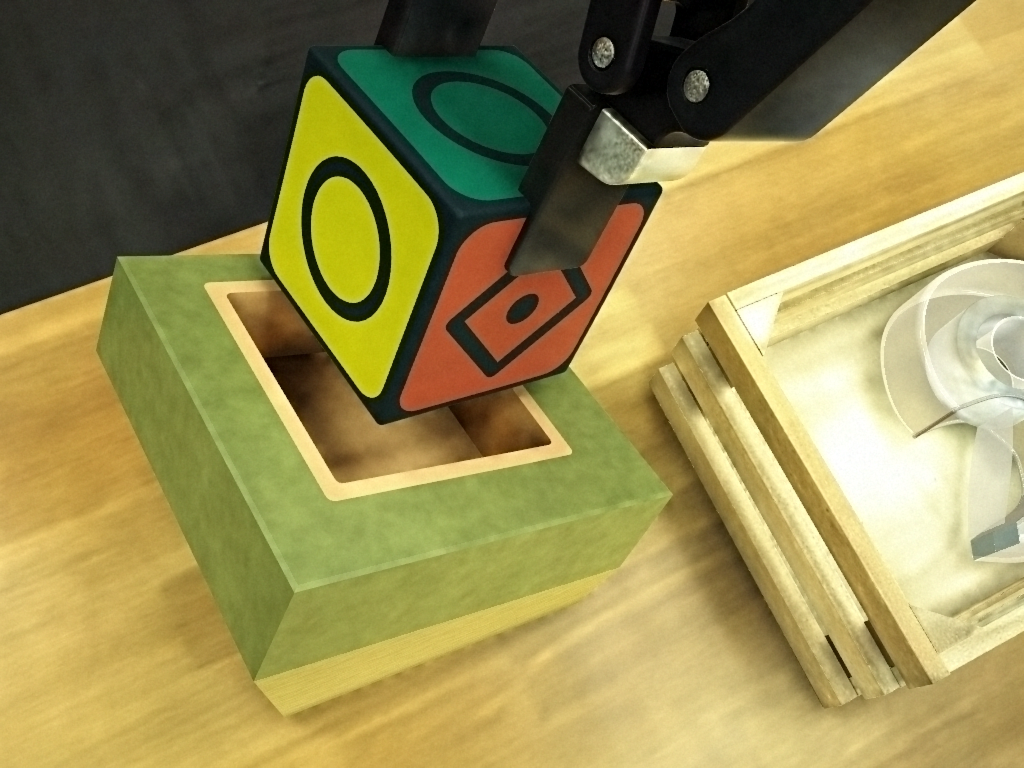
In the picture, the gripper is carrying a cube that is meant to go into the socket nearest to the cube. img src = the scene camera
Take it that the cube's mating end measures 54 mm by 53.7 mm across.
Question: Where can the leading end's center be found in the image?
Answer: (415, 317)

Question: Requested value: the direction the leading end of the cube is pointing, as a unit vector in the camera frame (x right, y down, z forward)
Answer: [-0.33, 0.69, 0.64]

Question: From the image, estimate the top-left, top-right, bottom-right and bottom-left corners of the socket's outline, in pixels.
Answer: (224, 292), (432, 283), (554, 444), (338, 484)

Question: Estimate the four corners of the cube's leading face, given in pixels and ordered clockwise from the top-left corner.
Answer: (256, 259), (443, 230), (567, 374), (378, 429)

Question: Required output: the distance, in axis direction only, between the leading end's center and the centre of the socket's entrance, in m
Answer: 0.006 m

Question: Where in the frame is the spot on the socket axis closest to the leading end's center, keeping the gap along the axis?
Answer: (400, 350)

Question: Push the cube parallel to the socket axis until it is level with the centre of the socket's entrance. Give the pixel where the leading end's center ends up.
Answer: (406, 336)

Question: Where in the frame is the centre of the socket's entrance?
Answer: (392, 369)

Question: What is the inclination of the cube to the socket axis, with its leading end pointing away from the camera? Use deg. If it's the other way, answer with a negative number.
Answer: 5

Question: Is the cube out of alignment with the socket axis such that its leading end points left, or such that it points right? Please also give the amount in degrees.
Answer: right, 3°

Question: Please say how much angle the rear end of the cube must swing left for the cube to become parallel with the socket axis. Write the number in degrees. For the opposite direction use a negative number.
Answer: -3

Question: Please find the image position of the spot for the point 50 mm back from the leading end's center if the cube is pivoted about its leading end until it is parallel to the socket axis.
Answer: (499, 131)

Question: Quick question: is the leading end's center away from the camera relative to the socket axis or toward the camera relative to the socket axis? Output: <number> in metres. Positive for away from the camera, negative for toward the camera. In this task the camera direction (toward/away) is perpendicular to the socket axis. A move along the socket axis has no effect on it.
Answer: 0.014

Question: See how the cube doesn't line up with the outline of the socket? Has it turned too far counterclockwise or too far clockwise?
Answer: counterclockwise

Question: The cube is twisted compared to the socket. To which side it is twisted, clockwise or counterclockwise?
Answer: Counterclockwise

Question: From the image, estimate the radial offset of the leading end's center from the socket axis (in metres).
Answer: 0.014 m
